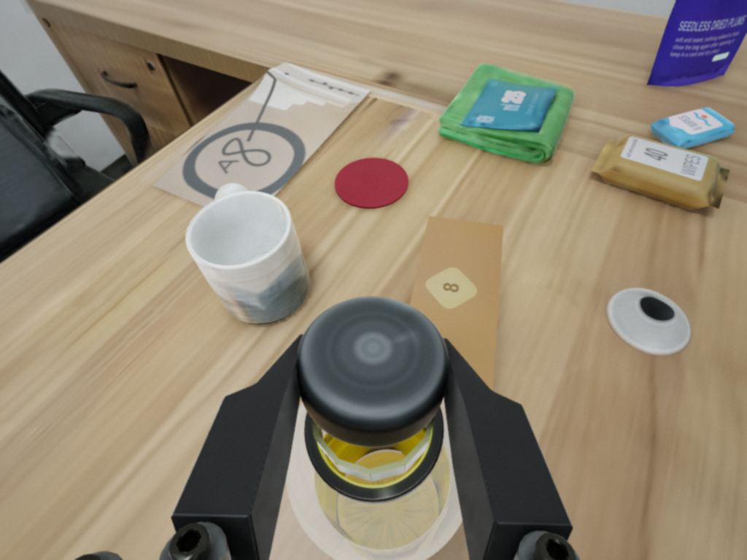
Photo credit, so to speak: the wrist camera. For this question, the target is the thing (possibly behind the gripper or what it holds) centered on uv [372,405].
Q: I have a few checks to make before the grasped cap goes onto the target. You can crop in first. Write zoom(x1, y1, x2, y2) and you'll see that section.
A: zoom(250, 250, 560, 560)
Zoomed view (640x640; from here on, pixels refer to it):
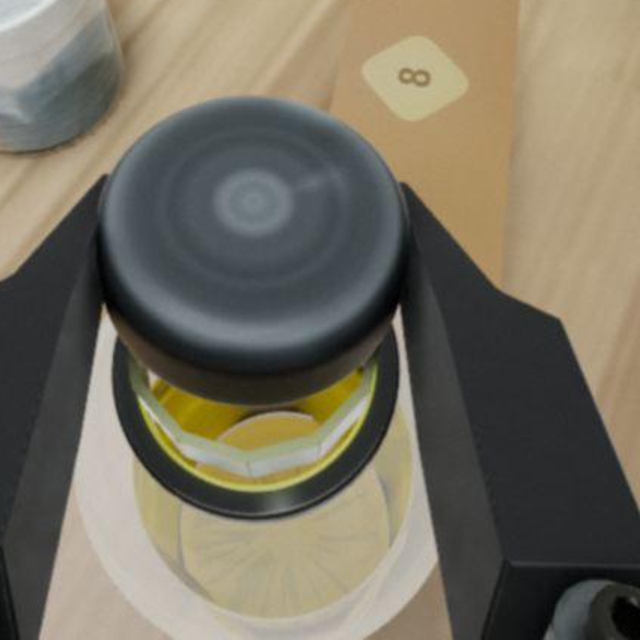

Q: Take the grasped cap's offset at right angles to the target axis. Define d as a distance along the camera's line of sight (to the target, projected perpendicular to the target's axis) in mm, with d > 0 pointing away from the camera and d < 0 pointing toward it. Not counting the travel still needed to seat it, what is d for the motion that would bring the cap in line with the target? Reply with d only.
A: -7.5

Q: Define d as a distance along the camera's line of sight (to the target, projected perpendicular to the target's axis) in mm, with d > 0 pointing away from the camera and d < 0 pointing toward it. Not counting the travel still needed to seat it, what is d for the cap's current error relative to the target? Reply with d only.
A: 7.5

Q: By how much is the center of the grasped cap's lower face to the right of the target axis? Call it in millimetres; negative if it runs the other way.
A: +1.0

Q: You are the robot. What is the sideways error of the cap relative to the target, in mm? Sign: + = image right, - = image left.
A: +1.0 mm

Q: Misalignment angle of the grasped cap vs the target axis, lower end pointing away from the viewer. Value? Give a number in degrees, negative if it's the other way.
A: -7.2

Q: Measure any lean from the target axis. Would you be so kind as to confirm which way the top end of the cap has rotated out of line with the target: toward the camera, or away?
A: Away
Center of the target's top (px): [252, 320]
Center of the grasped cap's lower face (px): [251, 257]
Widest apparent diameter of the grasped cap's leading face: 302 px
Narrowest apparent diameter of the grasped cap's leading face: 268 px
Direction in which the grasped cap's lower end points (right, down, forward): [-0.02, 0.69, 0.72]
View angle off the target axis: 18.7°
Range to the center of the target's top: 11.7 cm
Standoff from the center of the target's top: 3.2 mm
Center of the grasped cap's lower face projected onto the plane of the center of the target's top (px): [252, 266]
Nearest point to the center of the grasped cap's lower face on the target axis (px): [251, 312]
